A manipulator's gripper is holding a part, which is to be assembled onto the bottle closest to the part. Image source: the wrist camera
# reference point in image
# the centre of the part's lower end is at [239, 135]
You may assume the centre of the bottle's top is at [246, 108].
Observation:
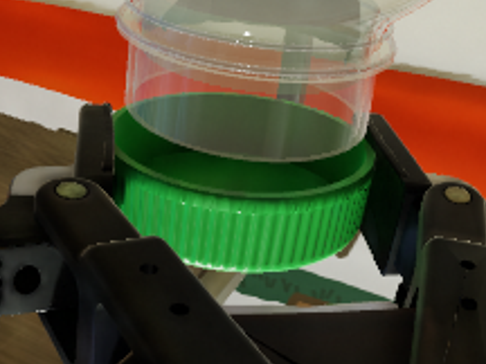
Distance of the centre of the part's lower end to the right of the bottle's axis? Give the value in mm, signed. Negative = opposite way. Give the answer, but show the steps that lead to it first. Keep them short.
Leading end at [239, 135], bottle at [246, 108]
Gap along the axis ≈ 8.1 mm
Pushed straight on, it lands at [244, 101]
Its miss has a component of 2.6 px to the left
Scale that way ≈ 4.79 px/mm
Offset = 2.6 / 4.79 = 0.5 mm
Answer: -0.5

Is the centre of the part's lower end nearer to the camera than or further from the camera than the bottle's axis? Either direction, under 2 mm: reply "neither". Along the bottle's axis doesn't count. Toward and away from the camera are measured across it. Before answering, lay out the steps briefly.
Leading end at [239, 135], bottle at [246, 108]
Gap along the axis ≈ 8.1 mm
Pushed straight on, it lands at [244, 101]
Its miss has a component of 6.7 px further from the camera
Scale that way ≈ 1.79 px/mm
Offset = 6.7 / 1.79 = 3.7 mm
Answer: Further

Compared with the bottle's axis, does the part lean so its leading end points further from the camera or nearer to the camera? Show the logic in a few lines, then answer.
Leading end at [239, 135]
10 mm back along its center line: [234, 178]
If it were straight, that would be at [233, 177]
The difference has a component of 1.1 px nearer to the camera
At about 2.1 px/mm, that's 1.1 / 2.1 = 0.5 mm
Its tail end leans asin(0.5 / 10) = 3° that way, so its leading end points further from the camera
Answer: Further

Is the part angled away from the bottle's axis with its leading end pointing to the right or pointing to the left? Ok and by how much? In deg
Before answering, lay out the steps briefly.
Leading end at [239, 135]
10 mm back along its center line: [234, 178]
If it were straight, that would be at [233, 177]
The difference has a component of 1.1 px to the right
At about 4.54 px/mm, that's 1.1 / 4.54 = 0.2 mm
Its tail end leans asin(0.2 / 10) = 1° that way, so its leading end points to the left
Answer: 1 degree left
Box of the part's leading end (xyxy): [101, 91, 376, 198]
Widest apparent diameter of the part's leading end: 276 px
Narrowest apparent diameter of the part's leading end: 104 px
